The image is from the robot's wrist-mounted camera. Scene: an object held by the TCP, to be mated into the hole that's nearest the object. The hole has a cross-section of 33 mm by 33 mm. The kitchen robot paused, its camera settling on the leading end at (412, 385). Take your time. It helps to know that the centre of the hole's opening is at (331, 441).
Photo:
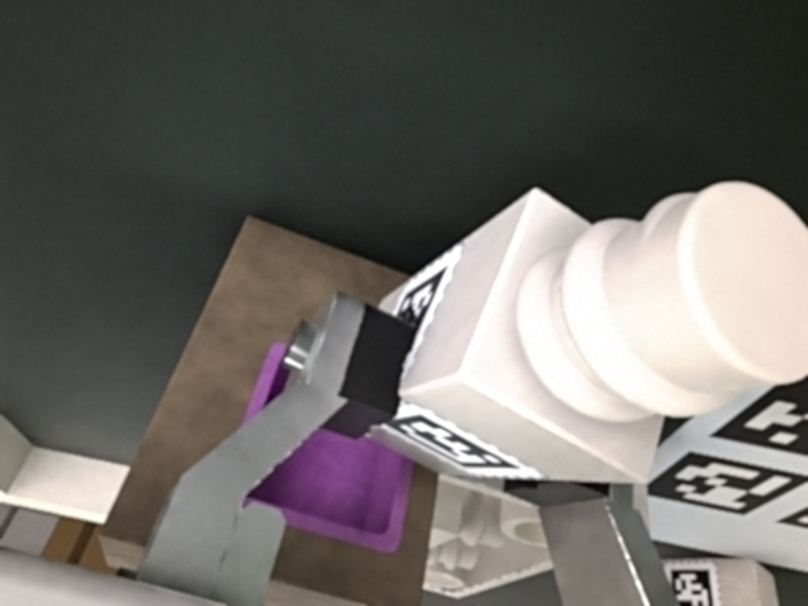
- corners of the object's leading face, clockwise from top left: (383, 298), (487, 359), (442, 476), (325, 415)
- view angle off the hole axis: 24 degrees
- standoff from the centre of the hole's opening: 8 mm
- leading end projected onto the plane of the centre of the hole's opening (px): (399, 399)
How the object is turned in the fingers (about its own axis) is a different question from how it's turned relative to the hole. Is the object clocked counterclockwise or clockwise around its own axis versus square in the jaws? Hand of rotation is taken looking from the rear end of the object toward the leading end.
clockwise
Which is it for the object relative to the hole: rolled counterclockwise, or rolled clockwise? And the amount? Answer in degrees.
8 degrees clockwise
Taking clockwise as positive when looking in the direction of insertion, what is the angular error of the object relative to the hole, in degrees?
8°
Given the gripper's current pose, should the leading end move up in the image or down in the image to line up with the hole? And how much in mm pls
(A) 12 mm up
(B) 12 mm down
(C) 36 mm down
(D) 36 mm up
B
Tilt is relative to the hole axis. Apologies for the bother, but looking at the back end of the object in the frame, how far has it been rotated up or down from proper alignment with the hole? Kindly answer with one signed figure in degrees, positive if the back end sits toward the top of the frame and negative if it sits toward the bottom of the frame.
-17°
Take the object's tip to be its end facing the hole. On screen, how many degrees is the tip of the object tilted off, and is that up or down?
17°, up
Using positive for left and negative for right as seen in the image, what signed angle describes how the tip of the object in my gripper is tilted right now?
3°
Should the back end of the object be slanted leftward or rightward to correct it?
It should be slanted leftward.
